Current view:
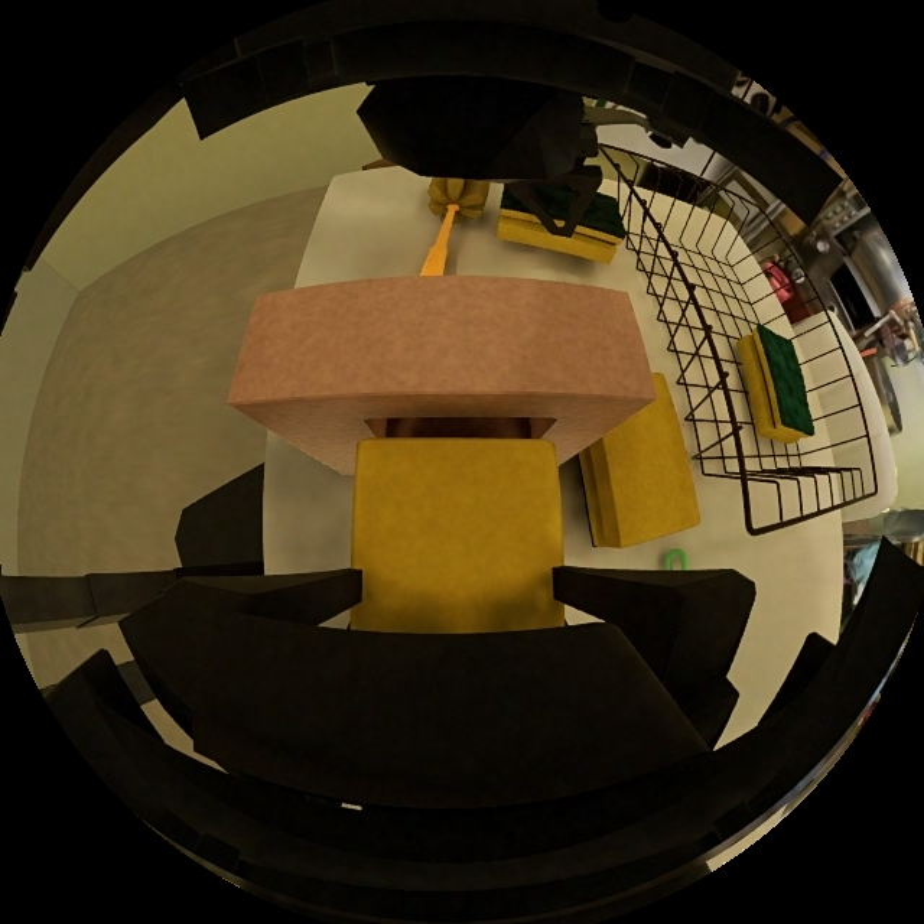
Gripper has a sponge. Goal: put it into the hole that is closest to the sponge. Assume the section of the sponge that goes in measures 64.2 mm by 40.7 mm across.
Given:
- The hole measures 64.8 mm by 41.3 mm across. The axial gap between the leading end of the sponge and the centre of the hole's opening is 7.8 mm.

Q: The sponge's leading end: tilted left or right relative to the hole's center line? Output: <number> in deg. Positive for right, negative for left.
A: 0.4
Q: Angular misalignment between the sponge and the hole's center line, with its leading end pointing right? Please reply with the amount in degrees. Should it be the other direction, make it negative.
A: 0.4
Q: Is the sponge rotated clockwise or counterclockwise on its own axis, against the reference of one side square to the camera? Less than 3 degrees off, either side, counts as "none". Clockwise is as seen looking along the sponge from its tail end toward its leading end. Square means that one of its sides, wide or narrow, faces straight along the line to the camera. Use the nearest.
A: none
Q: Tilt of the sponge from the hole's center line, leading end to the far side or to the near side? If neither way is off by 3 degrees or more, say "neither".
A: Far side
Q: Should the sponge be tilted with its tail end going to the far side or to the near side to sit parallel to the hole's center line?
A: Far side
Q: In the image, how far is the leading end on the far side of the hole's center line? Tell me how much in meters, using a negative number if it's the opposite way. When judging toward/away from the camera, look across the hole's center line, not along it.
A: -0.002
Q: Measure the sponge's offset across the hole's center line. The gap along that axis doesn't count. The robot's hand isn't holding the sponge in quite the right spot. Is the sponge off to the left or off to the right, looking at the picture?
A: It's off to the left.
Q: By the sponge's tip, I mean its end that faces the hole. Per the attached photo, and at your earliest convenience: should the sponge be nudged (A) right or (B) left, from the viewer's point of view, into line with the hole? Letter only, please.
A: A
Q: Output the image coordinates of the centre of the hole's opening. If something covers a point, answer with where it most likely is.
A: [460, 435]
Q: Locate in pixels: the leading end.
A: [455, 454]
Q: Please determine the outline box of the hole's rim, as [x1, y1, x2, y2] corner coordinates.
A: [362, 417, 559, 450]
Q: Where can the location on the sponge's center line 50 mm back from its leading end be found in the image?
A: [456, 594]
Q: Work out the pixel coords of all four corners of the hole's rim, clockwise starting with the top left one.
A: [362, 418], [559, 417], [531, 448], [385, 450]
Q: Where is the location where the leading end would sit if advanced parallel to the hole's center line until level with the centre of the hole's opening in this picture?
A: [455, 434]
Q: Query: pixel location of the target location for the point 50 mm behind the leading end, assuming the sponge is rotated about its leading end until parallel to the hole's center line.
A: [457, 592]
